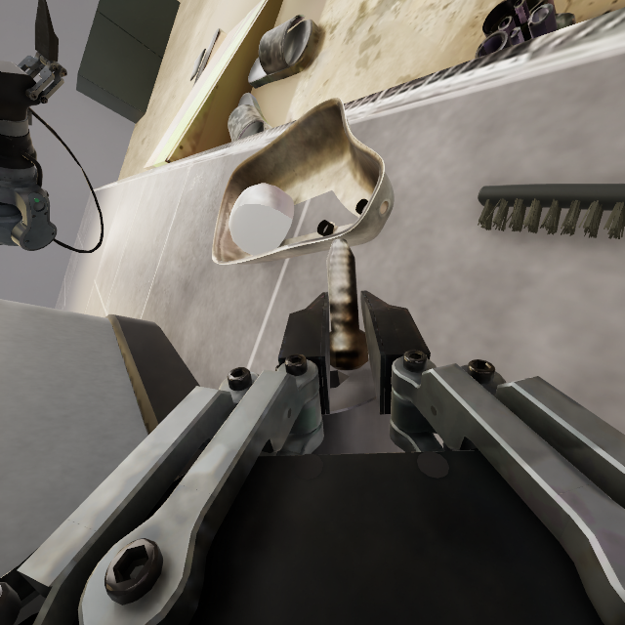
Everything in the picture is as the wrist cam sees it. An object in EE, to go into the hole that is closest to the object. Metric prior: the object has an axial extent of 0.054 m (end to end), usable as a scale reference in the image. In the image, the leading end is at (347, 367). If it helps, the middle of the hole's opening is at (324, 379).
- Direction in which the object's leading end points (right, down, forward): [0.07, 0.99, 0.07]
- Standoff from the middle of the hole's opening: 4.3 mm
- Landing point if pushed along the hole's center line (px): (349, 377)

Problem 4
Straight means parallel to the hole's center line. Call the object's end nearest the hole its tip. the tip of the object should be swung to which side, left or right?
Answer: right

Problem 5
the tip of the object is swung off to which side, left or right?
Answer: left

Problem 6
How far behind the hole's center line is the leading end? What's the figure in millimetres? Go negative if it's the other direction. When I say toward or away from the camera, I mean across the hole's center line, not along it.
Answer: -1.5

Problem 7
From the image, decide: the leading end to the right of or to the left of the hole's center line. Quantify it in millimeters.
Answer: Right, 10.8 mm

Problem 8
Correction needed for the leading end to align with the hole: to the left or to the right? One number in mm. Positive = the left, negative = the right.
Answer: +10.8

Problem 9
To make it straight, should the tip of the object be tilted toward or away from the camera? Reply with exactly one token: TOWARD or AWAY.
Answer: AWAY

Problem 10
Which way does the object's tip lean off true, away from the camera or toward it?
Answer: Toward
